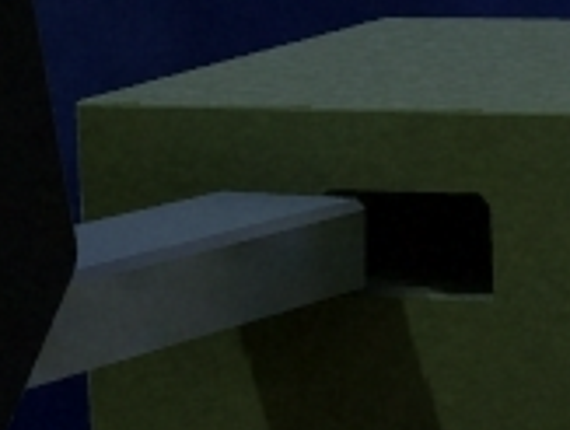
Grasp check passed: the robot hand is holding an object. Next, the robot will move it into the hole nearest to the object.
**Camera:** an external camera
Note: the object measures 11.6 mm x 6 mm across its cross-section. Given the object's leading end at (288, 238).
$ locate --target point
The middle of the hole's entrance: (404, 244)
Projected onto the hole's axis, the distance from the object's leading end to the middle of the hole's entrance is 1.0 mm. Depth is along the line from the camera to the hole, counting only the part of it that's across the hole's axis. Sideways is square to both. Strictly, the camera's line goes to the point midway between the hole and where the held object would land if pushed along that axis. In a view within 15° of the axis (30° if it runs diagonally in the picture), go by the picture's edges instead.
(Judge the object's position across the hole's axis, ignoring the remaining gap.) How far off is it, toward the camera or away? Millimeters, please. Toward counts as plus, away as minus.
-7.6 mm

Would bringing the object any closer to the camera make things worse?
No

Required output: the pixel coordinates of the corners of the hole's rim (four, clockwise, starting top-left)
(316, 188), (490, 193), (493, 301), (320, 294)

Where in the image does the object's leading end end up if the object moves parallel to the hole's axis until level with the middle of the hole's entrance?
(294, 236)

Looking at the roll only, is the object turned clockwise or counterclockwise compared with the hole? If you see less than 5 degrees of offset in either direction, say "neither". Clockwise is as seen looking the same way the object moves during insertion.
neither

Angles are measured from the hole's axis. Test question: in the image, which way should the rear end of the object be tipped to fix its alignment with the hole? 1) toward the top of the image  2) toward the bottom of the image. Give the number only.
2

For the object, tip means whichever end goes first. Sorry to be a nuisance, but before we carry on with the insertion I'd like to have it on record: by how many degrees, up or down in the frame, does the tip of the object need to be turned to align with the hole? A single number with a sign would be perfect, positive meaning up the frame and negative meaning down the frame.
+3°

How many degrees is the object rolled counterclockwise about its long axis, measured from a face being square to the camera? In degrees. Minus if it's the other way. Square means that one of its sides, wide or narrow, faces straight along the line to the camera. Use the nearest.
-16

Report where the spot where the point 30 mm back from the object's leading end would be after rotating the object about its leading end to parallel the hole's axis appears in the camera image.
(74, 317)

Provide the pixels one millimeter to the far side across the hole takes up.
13.2

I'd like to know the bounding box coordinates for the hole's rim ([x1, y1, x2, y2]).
[316, 188, 493, 301]

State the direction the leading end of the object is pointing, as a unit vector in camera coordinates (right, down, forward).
[0.38, -0.06, 0.92]
